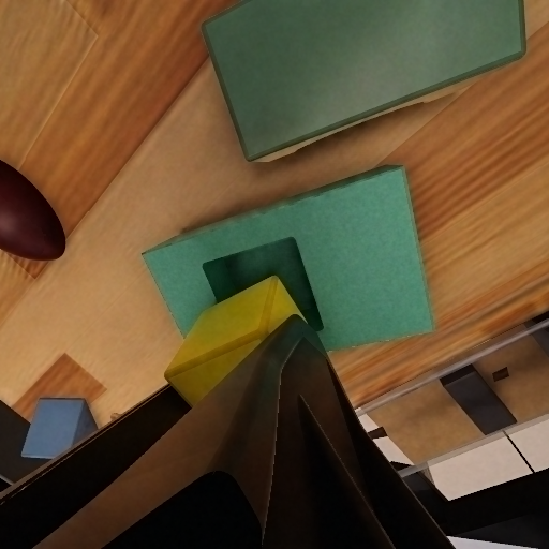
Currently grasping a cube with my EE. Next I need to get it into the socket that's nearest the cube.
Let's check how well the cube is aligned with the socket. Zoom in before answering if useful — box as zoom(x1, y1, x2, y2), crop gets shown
zoom(160, 250, 410, 500)
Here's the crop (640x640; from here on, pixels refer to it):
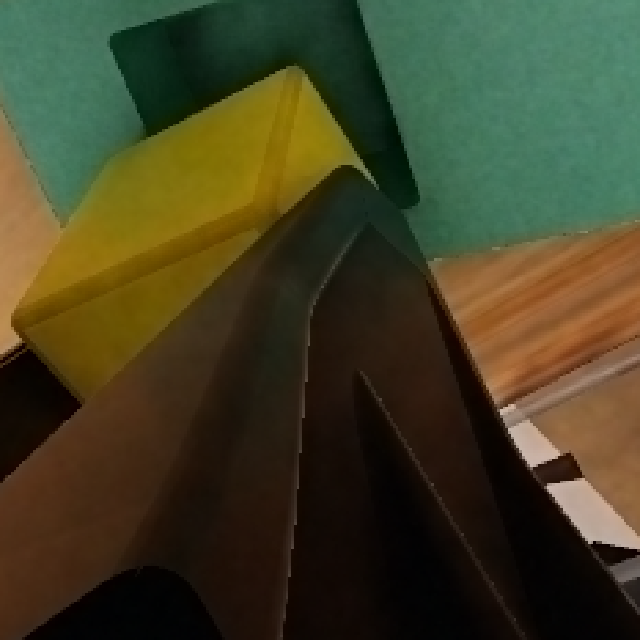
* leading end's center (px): (263, 201)
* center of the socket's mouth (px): (265, 121)
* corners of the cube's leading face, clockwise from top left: (105, 156), (299, 56), (421, 246), (234, 322)
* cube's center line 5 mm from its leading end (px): (257, 226)
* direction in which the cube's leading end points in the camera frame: [0.10, -0.41, 0.90]
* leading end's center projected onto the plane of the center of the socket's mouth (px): (266, 193)

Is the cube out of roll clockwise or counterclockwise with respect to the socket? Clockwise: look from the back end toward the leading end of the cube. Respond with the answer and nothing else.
counterclockwise

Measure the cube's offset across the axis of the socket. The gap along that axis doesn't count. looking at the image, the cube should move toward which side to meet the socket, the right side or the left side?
the left side

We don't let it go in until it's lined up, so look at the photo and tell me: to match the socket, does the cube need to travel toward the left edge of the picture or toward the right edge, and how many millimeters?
Toward the left edge, 3.5 mm

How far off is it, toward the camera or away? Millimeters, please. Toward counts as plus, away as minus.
-9.7 mm

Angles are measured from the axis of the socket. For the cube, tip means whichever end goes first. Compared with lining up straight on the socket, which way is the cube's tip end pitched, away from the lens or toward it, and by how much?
Toward the lens, 2.1°

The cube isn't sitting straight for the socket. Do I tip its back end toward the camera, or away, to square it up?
Toward

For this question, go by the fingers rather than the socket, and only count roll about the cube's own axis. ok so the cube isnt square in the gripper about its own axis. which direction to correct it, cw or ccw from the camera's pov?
ccw

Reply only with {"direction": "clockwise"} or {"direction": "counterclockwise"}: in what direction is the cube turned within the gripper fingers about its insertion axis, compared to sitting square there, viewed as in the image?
{"direction": "clockwise"}
